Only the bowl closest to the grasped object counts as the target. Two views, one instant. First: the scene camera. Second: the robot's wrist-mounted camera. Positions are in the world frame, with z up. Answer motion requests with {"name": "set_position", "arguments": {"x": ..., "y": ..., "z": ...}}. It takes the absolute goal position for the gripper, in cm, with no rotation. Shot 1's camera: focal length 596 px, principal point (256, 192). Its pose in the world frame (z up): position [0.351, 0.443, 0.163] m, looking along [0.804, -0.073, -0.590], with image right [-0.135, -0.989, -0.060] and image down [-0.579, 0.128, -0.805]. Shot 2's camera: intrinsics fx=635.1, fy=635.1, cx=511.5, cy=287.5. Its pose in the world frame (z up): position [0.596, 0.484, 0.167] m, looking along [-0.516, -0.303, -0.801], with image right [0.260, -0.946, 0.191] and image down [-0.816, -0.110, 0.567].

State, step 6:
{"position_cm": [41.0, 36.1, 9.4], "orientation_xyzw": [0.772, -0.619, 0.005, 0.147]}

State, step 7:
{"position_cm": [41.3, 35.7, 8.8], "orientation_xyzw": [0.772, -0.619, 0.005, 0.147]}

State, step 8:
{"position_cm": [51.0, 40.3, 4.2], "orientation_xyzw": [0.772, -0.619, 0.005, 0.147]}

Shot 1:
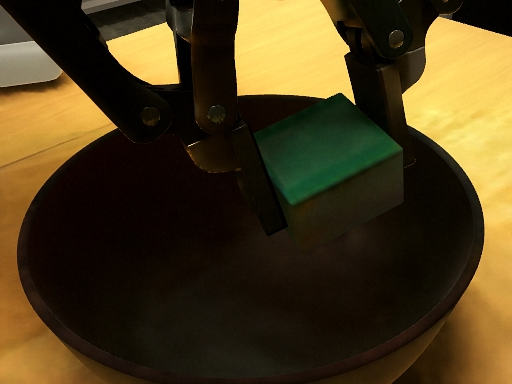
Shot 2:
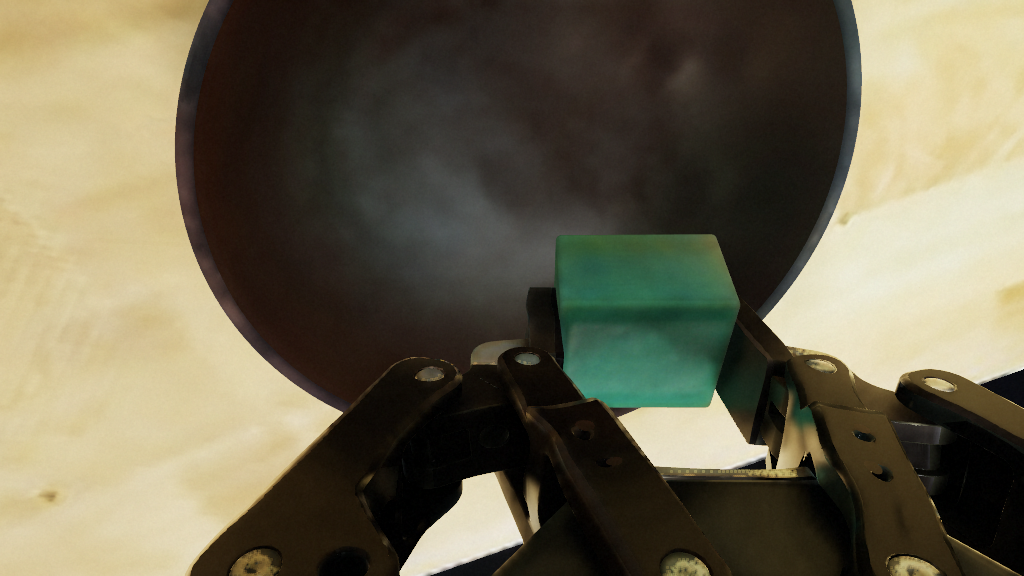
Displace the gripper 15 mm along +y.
{"name": "set_position", "arguments": {"x": 51.0, "y": 41.8, "z": 4.2}}

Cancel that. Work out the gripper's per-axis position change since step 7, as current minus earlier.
[9.7, 4.6, -4.6]

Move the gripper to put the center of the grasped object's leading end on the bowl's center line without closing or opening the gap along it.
{"name": "set_position", "arguments": {"x": 52.5, "y": 43.0, "z": 4.2}}
